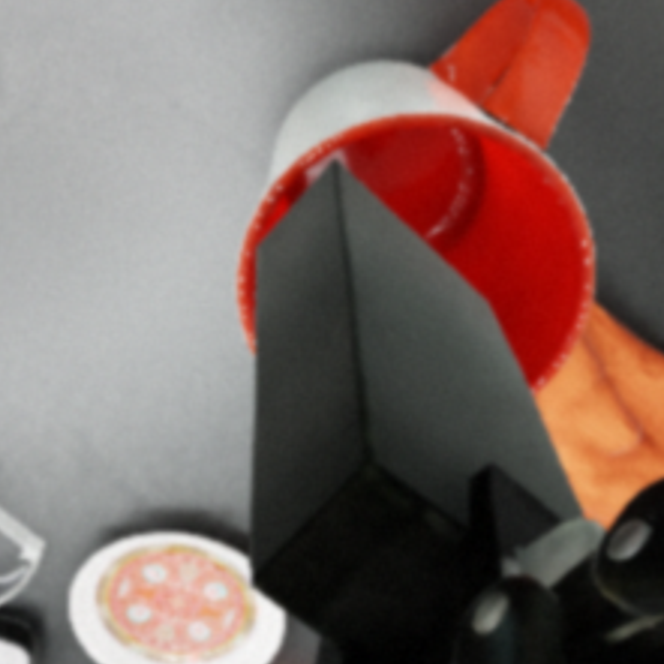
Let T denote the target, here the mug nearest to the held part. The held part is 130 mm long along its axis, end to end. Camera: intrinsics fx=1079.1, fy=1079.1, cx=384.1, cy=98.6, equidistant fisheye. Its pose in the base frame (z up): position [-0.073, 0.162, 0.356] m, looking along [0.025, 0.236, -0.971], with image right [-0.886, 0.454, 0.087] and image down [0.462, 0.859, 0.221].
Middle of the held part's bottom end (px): (373, 271)
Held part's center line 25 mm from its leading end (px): (383, 314)
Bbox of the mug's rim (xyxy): [250, 126, 583, 435]
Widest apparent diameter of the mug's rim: 336 px
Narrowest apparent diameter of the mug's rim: 305 px
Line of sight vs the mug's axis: 24 degrees
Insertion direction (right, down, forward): [-0.09, -0.22, 0.97]
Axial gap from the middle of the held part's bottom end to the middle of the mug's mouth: 3 mm
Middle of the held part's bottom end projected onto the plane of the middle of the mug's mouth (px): (372, 267)
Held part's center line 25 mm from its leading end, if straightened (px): (382, 314)
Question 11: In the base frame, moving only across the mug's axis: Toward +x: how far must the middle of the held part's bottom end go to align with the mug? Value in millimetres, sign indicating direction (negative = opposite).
-7
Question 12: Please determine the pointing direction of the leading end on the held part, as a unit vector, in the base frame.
[0.00, -0.01, -1.00]
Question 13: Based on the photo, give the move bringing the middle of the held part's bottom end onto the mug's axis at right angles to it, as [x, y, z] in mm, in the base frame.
[-7.3, 11.2, 0.0]
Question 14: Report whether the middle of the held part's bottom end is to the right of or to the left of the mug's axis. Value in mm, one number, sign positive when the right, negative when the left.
-10
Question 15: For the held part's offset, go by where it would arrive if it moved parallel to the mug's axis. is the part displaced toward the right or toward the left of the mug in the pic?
toward the left
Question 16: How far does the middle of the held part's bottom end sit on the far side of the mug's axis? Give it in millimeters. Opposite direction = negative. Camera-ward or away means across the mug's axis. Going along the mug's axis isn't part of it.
-9
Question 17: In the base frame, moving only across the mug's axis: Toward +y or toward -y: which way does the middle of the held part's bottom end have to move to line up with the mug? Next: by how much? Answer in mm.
11 mm +y
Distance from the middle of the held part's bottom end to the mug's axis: 13 mm
